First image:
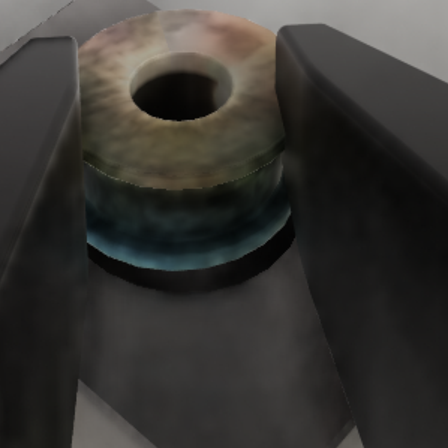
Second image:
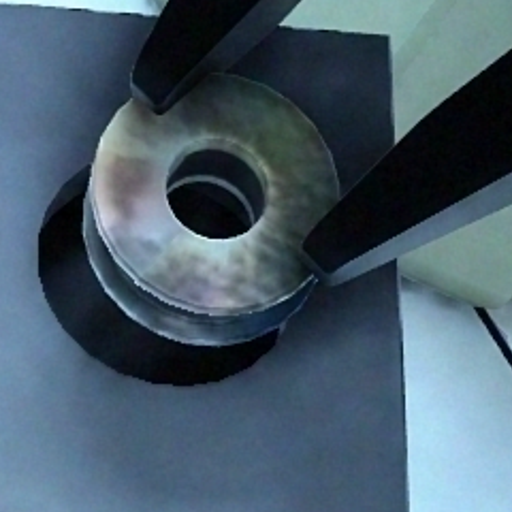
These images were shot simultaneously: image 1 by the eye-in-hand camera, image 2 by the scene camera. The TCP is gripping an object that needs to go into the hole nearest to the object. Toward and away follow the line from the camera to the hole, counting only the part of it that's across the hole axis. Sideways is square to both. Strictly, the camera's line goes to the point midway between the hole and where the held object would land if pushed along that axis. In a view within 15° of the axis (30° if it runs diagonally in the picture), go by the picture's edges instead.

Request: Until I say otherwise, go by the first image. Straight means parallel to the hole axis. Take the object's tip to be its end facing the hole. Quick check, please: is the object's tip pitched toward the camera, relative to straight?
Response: Yes

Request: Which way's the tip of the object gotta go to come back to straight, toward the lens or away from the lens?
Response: Away

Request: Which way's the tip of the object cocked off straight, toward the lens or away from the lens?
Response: Toward

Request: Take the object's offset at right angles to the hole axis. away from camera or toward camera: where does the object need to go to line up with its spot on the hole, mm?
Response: away from camera, 2.8 mm

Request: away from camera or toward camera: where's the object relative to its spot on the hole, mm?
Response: toward camera, 2.8 mm

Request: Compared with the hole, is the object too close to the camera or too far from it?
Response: Too close

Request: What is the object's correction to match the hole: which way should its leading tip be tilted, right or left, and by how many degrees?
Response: Left, 6.8 degrees

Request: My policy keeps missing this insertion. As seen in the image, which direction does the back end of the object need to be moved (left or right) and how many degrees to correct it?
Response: Right, 6.8 degrees

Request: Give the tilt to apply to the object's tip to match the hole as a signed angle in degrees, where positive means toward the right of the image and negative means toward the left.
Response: -6.8°
